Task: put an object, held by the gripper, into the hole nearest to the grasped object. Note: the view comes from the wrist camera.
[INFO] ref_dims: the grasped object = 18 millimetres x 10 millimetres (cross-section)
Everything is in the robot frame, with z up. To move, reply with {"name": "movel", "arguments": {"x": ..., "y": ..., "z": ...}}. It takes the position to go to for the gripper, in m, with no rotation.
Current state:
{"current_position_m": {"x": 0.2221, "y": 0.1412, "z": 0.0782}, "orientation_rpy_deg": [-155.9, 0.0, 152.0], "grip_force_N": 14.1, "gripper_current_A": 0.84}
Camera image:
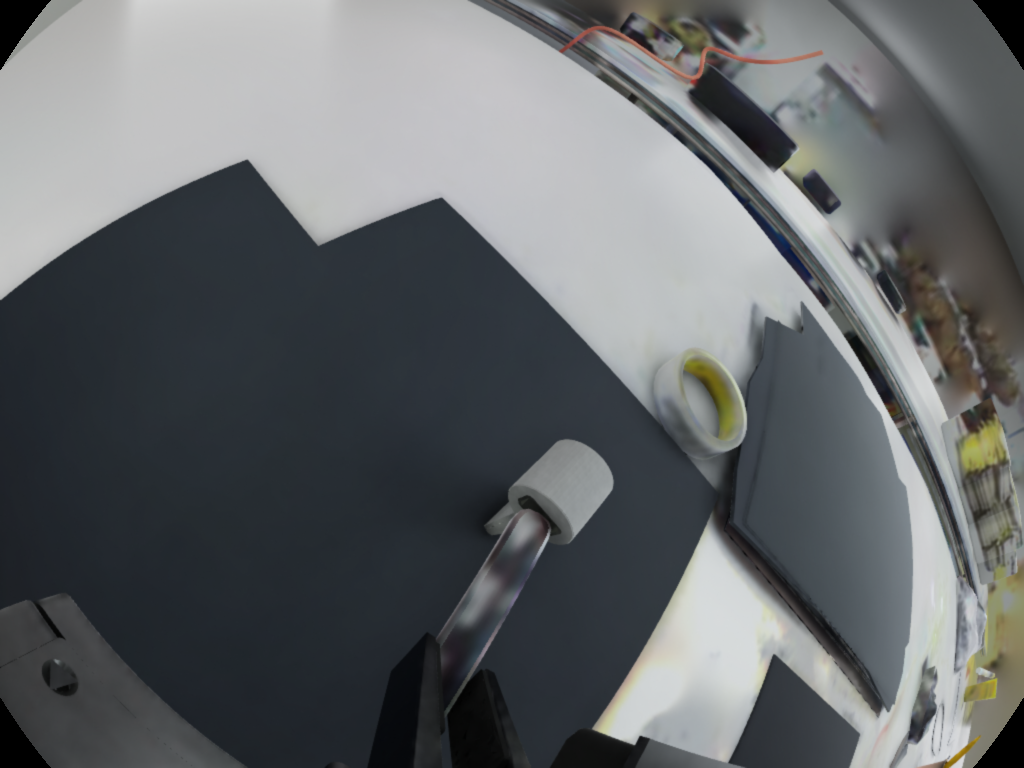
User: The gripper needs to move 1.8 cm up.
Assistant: {"name": "movel", "arguments": {"x": 0.2221, "y": 0.1412, "z": 0.0962}}
